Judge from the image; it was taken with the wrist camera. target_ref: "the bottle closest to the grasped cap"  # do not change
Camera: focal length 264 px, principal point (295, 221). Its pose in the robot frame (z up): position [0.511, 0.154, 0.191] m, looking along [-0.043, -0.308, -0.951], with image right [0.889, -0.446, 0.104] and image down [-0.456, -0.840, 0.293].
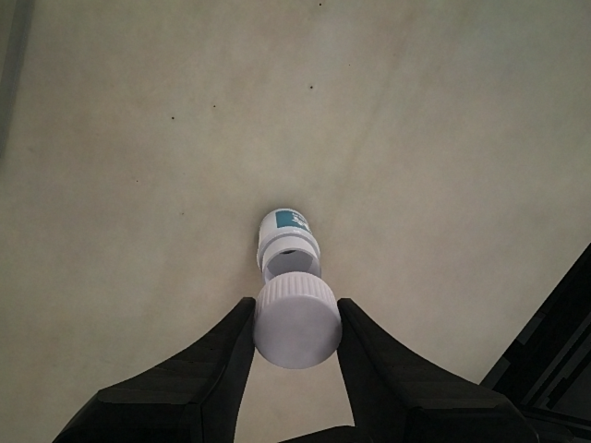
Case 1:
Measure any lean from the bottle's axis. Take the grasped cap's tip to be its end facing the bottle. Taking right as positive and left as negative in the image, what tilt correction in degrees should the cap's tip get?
-4°
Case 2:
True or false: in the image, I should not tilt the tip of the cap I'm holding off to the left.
False
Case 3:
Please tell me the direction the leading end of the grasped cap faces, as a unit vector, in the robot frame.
[0.05, -0.04, -1.00]
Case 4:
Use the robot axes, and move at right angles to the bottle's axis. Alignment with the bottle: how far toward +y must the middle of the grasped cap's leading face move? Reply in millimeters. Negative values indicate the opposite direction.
4.5
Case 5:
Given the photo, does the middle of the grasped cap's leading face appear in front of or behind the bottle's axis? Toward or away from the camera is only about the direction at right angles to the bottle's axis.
behind
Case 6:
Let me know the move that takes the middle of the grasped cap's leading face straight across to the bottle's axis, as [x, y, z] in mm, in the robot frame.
[2.6, 4.5, 0.0]
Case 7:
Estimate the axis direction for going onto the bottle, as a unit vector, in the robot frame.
[0.00, 0.00, -1.00]
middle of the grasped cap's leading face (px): (295, 306)
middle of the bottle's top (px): (292, 275)
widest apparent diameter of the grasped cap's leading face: 79 px
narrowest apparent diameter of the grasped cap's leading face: 68 px
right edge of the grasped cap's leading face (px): (335, 300)
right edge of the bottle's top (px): (321, 269)
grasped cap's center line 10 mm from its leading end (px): (296, 321)
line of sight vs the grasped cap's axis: 34 degrees
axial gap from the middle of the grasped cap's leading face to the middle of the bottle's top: 19.6 mm
